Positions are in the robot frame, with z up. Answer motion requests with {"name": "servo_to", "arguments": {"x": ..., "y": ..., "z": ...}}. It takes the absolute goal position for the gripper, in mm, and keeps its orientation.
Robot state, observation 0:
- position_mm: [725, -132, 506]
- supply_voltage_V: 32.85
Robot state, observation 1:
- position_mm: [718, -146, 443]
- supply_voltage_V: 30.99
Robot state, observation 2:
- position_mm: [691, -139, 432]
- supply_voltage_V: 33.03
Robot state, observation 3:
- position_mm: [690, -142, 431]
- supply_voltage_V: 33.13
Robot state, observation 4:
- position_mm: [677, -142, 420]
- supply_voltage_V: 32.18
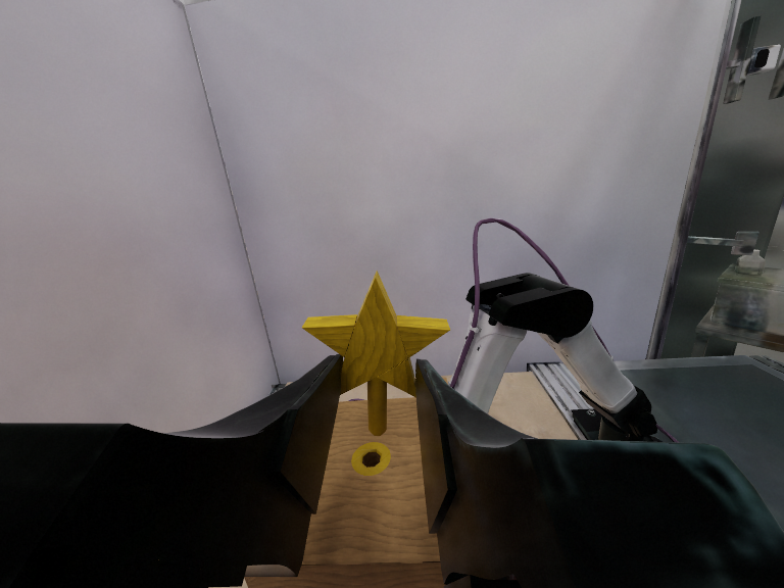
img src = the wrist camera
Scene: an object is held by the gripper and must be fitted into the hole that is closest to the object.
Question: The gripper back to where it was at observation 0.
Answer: {"name": "servo_to", "arguments": {"x": 725, "y": -132, "z": 506}}
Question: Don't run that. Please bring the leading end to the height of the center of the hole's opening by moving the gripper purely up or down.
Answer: {"name": "servo_to", "arguments": {"x": 677, "y": -142, "z": 394}}
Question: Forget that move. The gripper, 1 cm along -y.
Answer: {"name": "servo_to", "arguments": {"x": 677, "y": -152, "z": 420}}
